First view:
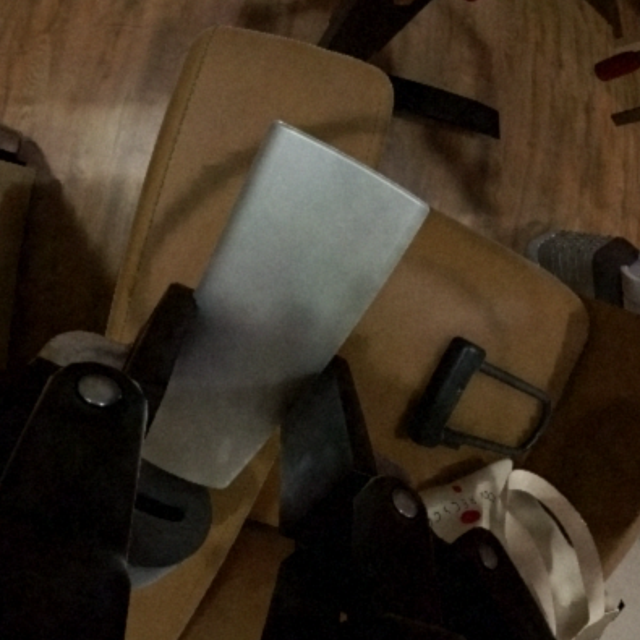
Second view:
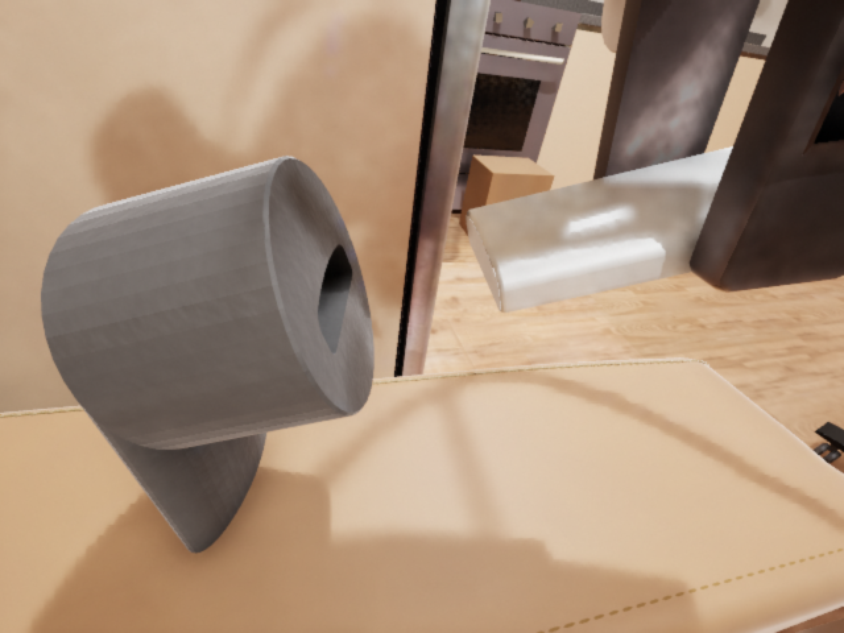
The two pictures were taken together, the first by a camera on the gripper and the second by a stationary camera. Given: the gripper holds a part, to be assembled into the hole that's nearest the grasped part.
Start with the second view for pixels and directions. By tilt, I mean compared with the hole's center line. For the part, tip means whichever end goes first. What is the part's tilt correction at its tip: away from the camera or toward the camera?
The tip needs 2.1° away from the camera.
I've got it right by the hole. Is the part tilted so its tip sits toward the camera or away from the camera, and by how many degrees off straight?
Tip toward the camera, 2.1°
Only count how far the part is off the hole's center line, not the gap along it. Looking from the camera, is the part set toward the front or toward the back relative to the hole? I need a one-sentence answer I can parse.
It is set toward the front.
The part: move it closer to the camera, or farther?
Farther
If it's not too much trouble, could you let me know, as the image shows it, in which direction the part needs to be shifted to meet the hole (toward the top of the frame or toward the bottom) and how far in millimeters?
Toward the bottom of the frame, 0.9 mm
